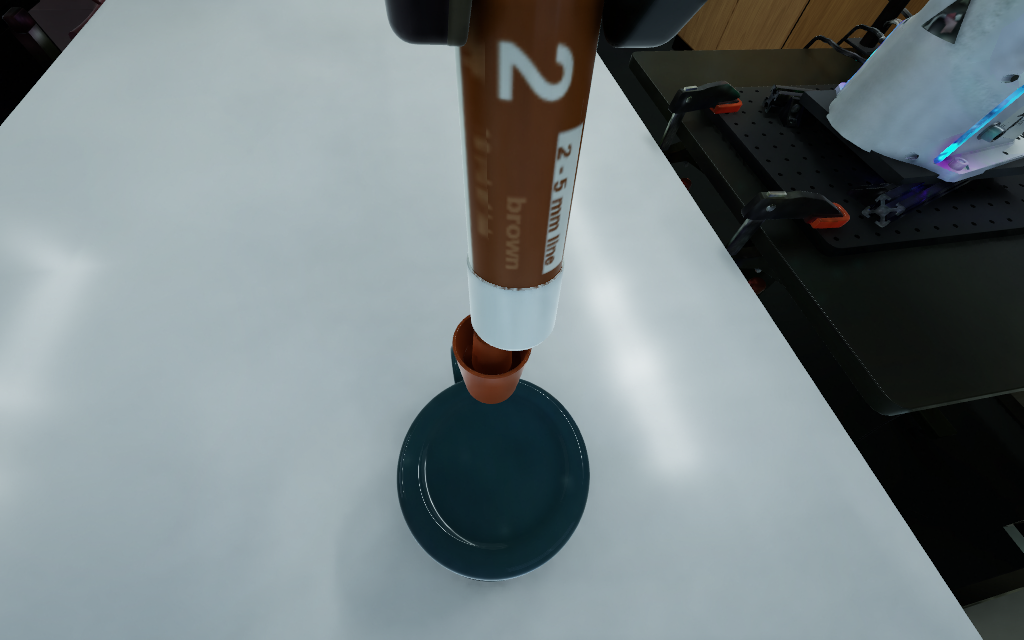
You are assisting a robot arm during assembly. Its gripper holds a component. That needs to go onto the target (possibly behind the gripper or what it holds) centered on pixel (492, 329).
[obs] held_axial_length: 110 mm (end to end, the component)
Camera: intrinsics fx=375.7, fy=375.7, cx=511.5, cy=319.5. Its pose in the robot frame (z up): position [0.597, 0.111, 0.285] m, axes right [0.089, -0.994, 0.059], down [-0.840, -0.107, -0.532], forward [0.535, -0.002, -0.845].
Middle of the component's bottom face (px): (512, 320)
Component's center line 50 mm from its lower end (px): (528, 26)
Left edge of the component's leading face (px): (471, 318)
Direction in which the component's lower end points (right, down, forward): [-0.03, 0.68, 0.73]
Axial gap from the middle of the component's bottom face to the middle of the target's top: 4.7 mm
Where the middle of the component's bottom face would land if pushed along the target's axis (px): (511, 331)
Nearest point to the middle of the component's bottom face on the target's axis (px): (493, 317)
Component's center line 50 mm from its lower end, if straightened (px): (543, 56)
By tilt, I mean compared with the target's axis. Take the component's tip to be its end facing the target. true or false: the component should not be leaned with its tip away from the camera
false
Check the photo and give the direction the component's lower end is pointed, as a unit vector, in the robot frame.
[-0.19, -0.04, -0.98]
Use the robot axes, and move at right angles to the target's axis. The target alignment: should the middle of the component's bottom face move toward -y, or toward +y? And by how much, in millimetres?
+y, 4.3 mm
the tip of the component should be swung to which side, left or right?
left
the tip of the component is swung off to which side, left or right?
right
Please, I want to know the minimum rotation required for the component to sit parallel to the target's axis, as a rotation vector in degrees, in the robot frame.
[2, -11, 0]
